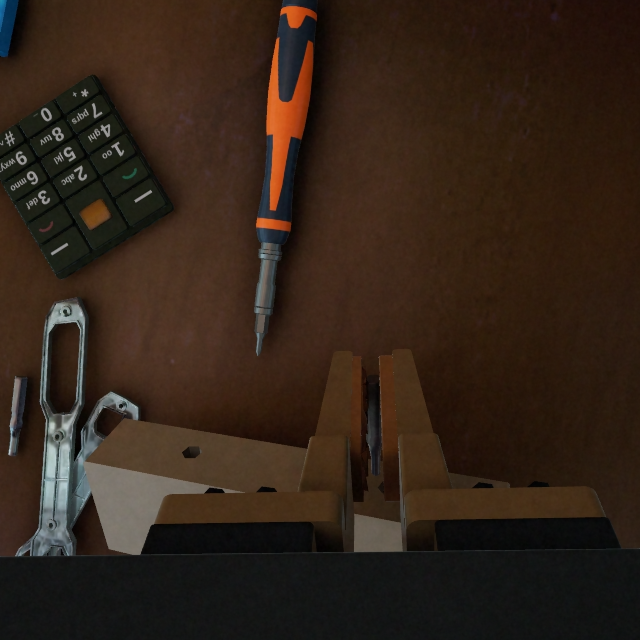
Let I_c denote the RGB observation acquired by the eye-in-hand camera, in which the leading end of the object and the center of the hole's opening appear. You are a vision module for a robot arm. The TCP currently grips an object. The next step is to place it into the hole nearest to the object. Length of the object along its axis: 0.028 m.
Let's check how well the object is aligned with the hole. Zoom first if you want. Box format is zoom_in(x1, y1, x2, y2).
zoom_in(280, 360, 470, 550)
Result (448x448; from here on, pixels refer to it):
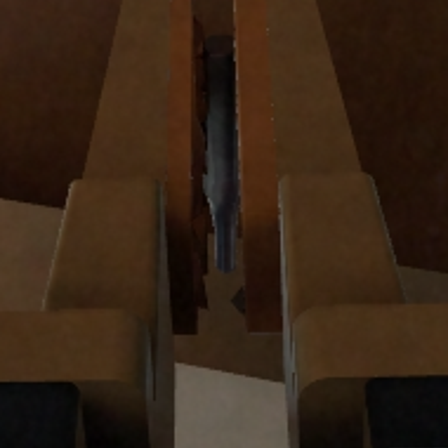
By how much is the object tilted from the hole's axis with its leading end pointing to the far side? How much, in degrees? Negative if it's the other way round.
-1
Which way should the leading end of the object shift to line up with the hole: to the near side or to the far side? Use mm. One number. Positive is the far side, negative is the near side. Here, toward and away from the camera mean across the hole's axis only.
1.9
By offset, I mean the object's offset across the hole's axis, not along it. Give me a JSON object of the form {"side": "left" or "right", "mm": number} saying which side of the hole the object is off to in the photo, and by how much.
{"side": "left", "mm": 3.1}
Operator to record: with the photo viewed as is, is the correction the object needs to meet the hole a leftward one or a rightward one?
Rightward
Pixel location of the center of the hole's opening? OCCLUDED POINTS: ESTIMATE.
(257, 300)
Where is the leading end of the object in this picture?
(226, 267)
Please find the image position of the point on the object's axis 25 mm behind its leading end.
(221, 69)
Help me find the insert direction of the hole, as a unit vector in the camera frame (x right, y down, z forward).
[0.07, 0.87, 0.49]
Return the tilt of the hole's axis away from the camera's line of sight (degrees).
47°
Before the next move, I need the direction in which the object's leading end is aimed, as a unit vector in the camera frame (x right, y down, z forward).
[0.06, 0.88, 0.48]
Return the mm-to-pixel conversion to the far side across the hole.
6.5
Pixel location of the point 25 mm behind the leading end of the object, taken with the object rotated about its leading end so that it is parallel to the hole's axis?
(219, 71)
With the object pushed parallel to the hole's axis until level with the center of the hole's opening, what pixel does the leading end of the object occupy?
(228, 313)
